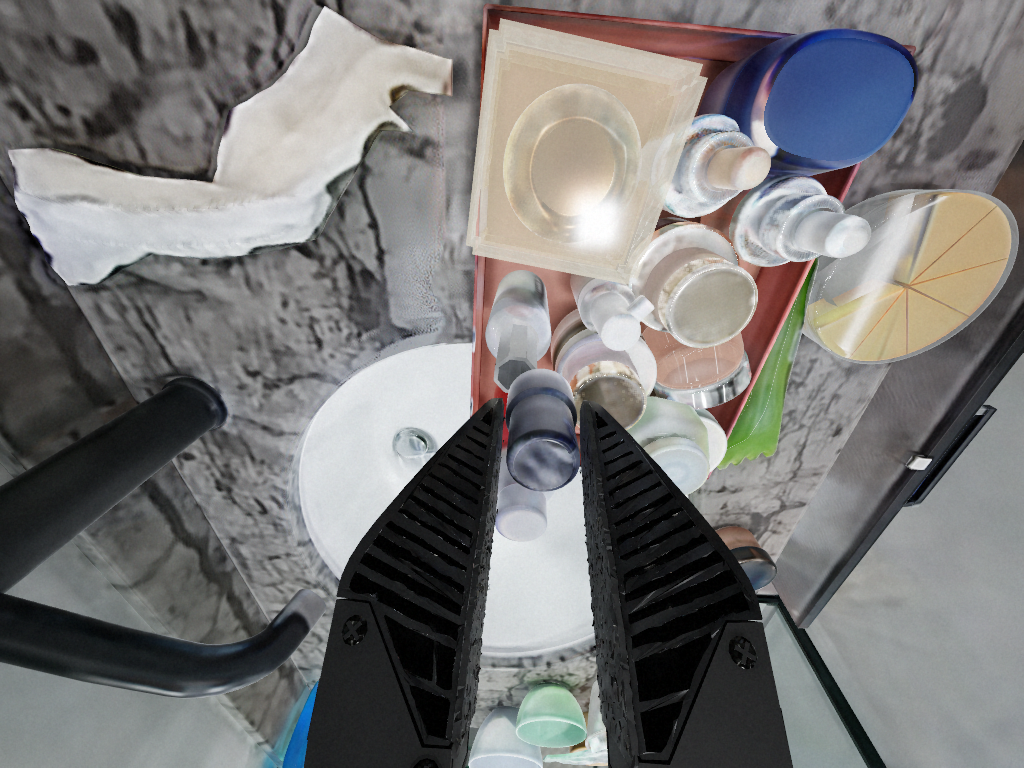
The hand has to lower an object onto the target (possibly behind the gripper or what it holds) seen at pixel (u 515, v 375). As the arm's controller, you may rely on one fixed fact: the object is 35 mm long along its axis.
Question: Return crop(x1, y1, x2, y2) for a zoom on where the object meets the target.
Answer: crop(420, 320, 650, 550)
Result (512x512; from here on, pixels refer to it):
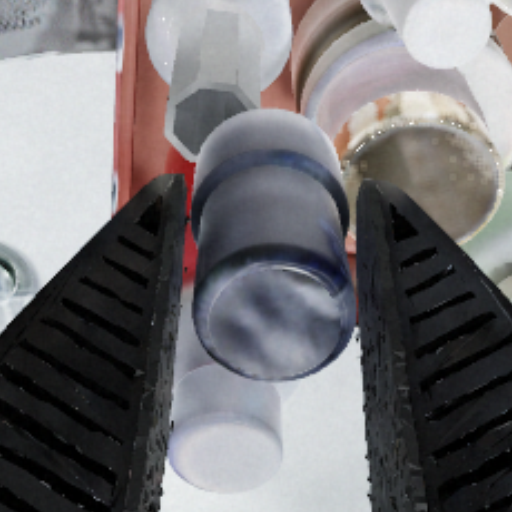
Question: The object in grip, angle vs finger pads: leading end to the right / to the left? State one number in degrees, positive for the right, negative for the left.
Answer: 0
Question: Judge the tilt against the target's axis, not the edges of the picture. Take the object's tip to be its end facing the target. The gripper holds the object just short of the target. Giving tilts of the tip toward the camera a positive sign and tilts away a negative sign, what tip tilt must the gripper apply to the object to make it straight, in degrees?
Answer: +5°
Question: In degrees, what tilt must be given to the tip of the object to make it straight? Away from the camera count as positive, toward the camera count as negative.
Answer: -5°
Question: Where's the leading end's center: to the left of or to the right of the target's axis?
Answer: right
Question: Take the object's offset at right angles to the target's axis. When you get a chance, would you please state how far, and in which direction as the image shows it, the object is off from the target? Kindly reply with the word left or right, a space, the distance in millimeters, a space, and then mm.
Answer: right 8.7 mm
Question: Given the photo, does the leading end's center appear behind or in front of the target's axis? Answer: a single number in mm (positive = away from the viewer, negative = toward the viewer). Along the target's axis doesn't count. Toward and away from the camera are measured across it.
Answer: -0.2
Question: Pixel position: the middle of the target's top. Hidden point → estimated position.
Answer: [211, 123]
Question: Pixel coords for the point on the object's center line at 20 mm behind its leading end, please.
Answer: [270, 248]
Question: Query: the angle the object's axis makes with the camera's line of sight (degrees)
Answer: 27
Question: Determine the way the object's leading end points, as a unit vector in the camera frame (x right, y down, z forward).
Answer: [0.05, -0.42, 0.91]
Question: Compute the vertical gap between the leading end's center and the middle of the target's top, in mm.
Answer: 15.3
